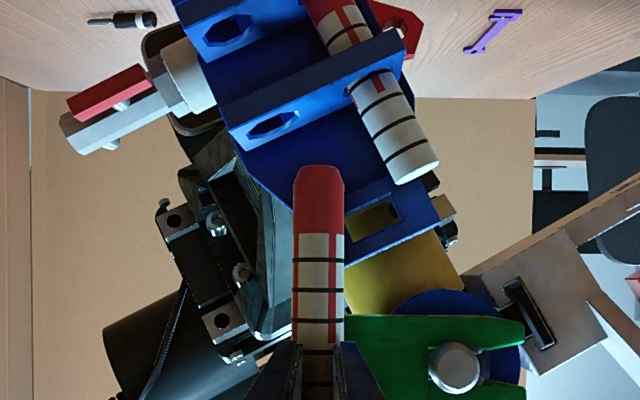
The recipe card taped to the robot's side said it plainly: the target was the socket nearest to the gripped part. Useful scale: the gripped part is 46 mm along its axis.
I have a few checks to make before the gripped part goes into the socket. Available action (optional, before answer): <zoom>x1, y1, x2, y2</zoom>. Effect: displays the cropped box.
<zoom>130, 0, 500, 370</zoom>
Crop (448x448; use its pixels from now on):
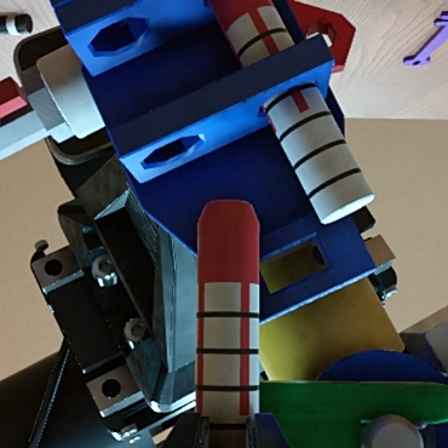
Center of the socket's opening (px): (173, 151)
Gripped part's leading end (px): (228, 203)
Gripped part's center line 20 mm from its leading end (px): (227, 341)
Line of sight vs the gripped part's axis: 78°
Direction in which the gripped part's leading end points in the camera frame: [0.01, -0.99, 0.15]
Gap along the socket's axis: 1.25 cm
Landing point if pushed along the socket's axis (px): (192, 129)
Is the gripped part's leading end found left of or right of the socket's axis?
Right
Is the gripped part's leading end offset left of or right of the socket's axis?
Right
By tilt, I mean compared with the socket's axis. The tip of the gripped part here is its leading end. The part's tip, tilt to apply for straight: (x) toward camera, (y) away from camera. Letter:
x
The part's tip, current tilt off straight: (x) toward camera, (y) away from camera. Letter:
y
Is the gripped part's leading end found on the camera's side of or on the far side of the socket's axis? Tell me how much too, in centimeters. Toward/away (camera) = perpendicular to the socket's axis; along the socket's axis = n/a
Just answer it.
0.62 cm to the camera's side
